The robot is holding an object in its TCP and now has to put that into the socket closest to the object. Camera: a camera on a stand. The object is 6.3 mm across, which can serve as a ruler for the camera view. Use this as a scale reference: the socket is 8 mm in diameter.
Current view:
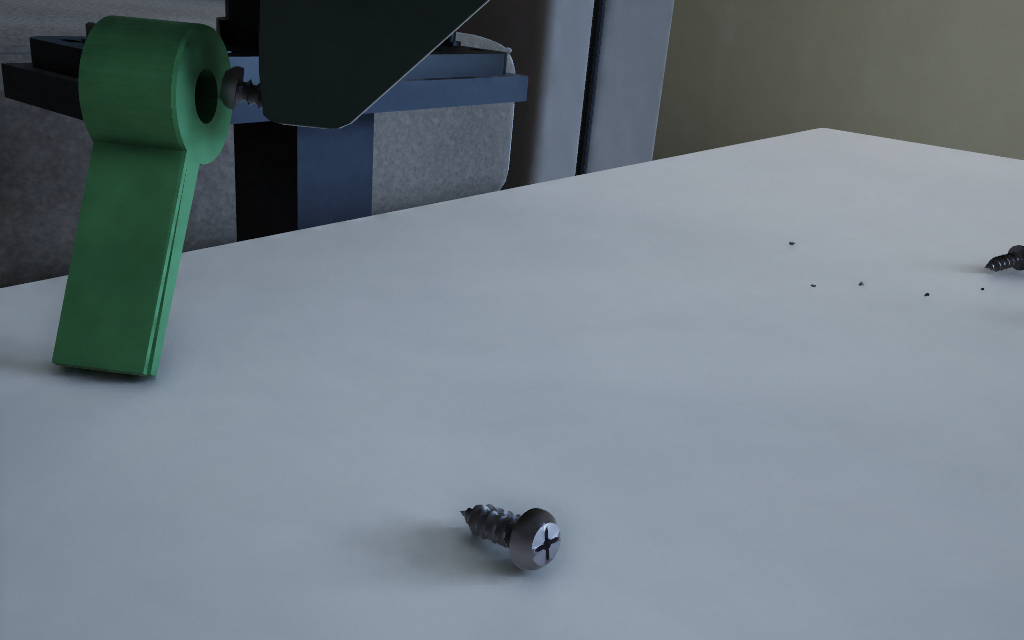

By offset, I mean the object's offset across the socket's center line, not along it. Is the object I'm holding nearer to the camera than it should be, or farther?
It's nearer than it should be.
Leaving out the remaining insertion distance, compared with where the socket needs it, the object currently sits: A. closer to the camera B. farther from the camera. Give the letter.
A
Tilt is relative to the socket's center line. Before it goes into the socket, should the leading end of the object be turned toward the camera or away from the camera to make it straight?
away
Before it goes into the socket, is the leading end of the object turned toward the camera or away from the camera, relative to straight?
toward
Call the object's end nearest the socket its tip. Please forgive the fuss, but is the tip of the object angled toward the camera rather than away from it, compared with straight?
Yes
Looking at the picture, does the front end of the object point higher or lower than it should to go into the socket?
higher
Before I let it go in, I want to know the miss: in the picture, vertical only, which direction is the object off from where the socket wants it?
Up
